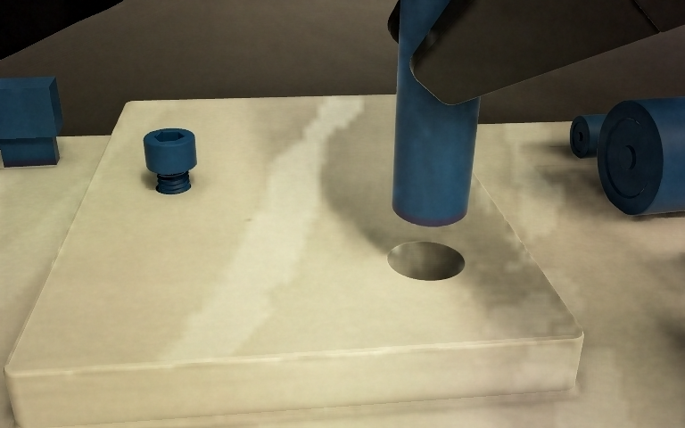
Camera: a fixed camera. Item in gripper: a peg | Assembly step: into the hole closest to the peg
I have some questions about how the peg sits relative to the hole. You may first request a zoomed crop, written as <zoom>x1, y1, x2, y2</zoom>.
<zoom>220, 0, 620, 400</zoom>
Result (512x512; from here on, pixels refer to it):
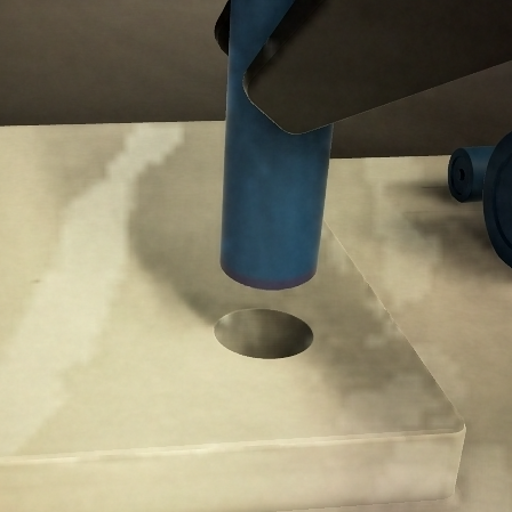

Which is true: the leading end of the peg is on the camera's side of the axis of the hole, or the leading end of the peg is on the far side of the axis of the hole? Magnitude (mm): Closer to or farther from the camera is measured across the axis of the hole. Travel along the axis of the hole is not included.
0 mm

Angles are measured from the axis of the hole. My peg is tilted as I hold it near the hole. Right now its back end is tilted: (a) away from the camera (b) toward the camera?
b

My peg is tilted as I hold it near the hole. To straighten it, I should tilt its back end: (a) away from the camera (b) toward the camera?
a

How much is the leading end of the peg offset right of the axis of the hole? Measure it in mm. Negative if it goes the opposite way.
0

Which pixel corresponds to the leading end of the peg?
(268, 264)

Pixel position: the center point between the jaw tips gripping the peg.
(255, 92)

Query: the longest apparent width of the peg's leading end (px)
98

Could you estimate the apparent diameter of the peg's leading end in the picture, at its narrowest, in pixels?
52

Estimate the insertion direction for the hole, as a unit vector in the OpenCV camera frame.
[-0.01, 0.89, 0.45]

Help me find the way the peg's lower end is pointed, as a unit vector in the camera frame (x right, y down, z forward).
[0.00, 0.83, 0.55]

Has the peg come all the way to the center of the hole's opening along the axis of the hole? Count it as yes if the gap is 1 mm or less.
no

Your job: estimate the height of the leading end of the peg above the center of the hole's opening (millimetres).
13

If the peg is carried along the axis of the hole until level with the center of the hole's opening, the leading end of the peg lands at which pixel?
(263, 333)

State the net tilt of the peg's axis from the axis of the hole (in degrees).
7
